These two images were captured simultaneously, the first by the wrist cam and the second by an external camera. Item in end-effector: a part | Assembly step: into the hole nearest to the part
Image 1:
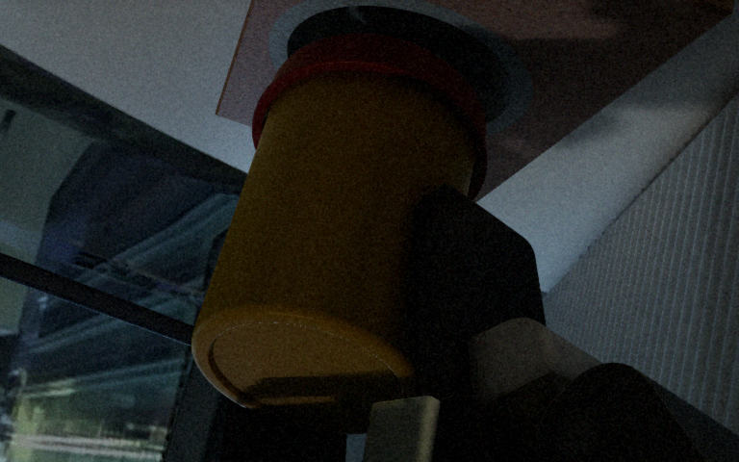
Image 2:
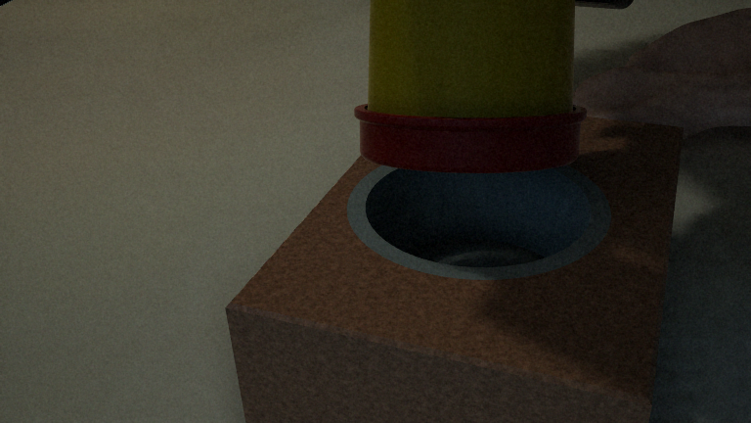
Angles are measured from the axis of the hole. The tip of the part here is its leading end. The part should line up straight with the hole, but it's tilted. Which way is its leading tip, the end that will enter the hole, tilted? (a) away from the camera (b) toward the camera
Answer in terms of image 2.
b
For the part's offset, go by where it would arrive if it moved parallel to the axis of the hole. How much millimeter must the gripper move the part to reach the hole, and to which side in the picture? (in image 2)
2.0 mm to the right
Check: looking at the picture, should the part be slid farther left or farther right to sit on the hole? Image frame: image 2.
Farther right
